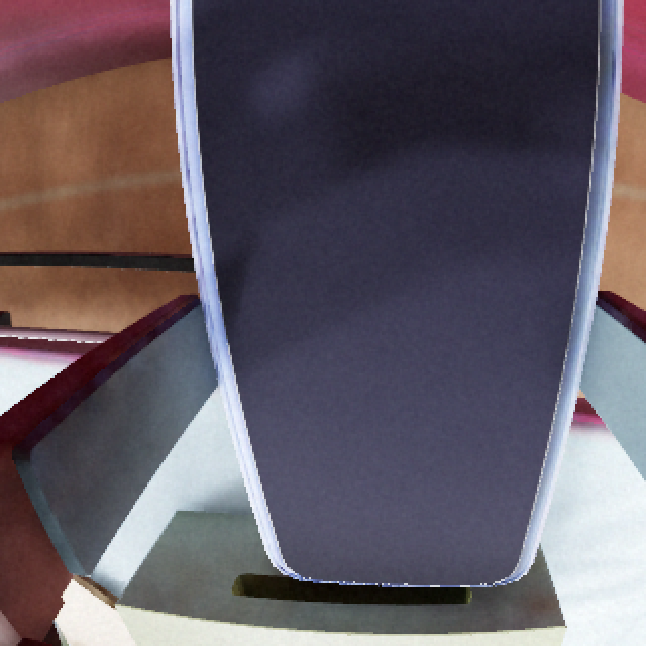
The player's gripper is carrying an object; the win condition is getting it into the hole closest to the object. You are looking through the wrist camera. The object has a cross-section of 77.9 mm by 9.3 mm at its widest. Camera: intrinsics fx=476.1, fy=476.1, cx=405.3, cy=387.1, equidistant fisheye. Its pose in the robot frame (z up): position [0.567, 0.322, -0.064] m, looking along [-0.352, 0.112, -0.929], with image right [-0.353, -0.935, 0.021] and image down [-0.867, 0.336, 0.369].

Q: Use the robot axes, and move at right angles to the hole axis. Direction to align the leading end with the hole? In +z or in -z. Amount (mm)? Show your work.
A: Move right ≈ -16.6 mm, along [-0.34, -0.94, -0.09]
Move away from the camera ≈ 5.1 mm, along [0.03, 0.08, -1.00]
z: -16.6 × -0.09 + 5.1 × -1.0 = -3.6 mm
Answer: -z, 3.6 mm

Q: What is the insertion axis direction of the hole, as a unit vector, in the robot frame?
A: [-0.94, 0.34, 0.00]

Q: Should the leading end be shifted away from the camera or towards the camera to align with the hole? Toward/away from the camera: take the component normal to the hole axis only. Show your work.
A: Leading end at (400, 577), hole at (348, 591)
Gap along the axis ≈ 9.8 mm
Pushed straight in, it lands at (400, 599)
Its miss has a component of 11.2 px towards the camera
Scale that way ≈ 2.19 px/mm
Offset = 11.2 / 2.19 = 5.1 mm
Answer: Away

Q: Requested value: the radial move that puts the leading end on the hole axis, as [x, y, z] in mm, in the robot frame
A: [5.7, 16.0, -3.6]

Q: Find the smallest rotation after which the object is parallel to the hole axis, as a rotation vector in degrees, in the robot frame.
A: [4, 10, 0]

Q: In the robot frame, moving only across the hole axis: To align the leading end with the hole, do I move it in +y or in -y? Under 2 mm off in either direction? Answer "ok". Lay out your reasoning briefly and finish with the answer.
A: Move right ≈ -16.6 mm, along [-0.34, -0.94, -0.09]
Move away from the camera ≈ 5.1 mm, along [0.03, 0.08, -1.00]
y: -16.6 × -0.94 + 5.1 × 0.08 = 16.0 mm
Answer: +y

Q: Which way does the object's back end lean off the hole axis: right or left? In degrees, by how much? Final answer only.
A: 0 deg

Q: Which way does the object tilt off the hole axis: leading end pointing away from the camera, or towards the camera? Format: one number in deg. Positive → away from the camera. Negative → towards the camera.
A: 11
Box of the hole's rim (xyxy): [231, 574, 470, 604]
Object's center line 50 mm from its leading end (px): (397, 455)
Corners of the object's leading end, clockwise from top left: (297, 561), (505, 566), (507, 588), (292, 582)
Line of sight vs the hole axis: 44 deg
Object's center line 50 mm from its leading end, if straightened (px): (395, 433)
